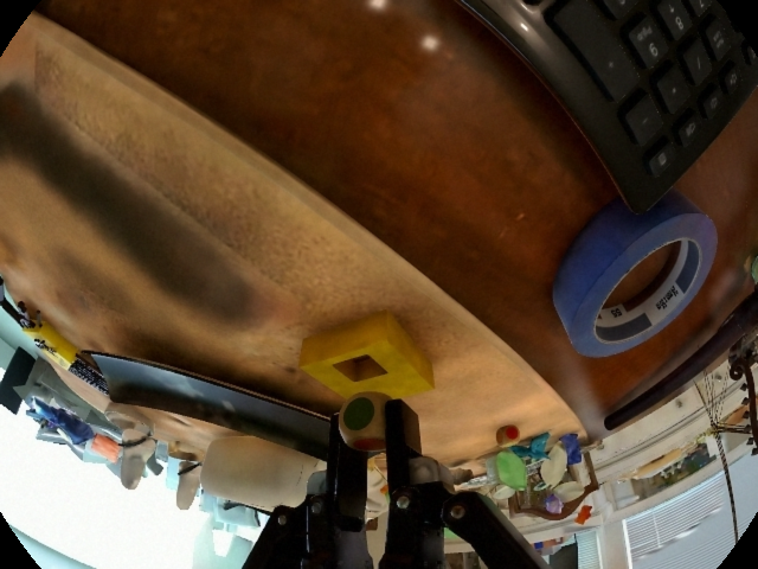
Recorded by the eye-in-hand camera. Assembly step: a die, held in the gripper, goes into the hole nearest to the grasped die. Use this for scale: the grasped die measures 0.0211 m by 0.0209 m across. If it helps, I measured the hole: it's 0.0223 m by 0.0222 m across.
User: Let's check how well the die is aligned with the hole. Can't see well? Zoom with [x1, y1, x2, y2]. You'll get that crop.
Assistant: [260, 290, 460, 490]
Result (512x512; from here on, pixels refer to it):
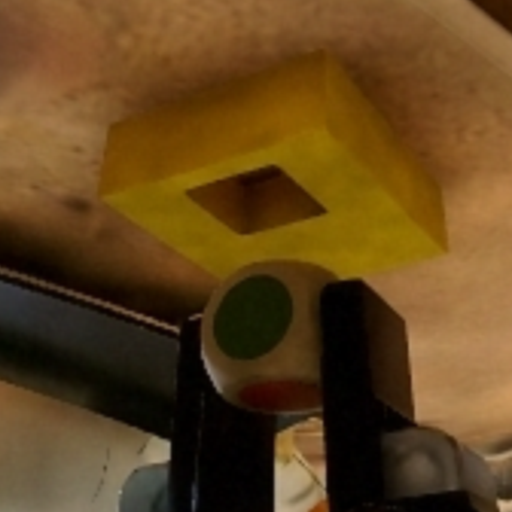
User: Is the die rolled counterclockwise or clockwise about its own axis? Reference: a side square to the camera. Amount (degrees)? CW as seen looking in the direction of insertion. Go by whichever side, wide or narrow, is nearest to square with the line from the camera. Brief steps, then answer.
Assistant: Across its leading end, its midline runs from (234, 297) to (337, 272)
Square to the camera, that would run from (225, 284) to (342, 285)
So it's rolled about 29° counterclockwise
Answer: 29° counterclockwise
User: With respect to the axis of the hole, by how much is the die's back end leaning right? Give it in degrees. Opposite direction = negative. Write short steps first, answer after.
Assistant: Leading end at (284, 285)
20 mm back along its center line: (283, 390)
If it were straight, that would be at (283, 392)
The difference has a component of 0.4 px left
At about 6.14 px/mm, that's 0.4 / 6.14 = 0.1 mm
Its back end leans asin(0.1 / 20) = 0° that way
Answer: 0
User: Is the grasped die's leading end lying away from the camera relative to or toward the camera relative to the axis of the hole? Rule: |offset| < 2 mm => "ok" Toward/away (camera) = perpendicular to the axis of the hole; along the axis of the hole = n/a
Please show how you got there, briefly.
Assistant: Leading end at (284, 285), hole at (256, 202)
Gap along the axis ≈ 22.9 mm
Pushed straight in, it lands at (285, 176)
Its miss has a component of 27.0 px toward the camera
Scale that way ≈ 2.56 px/mm
Offset = 27.0 / 2.56 = 10.5 mm
Answer: Toward
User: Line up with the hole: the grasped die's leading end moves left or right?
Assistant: Left
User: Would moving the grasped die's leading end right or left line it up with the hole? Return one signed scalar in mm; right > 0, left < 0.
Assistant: -5.5
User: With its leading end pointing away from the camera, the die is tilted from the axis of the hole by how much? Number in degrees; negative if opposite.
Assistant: 4
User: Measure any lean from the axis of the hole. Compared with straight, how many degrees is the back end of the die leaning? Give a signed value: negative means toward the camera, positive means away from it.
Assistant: -4°
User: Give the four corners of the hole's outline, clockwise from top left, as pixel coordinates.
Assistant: (179, 191), (275, 163), (330, 212), (240, 236)
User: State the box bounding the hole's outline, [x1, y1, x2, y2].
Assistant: [179, 163, 330, 236]
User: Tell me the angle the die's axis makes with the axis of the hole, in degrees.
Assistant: 4
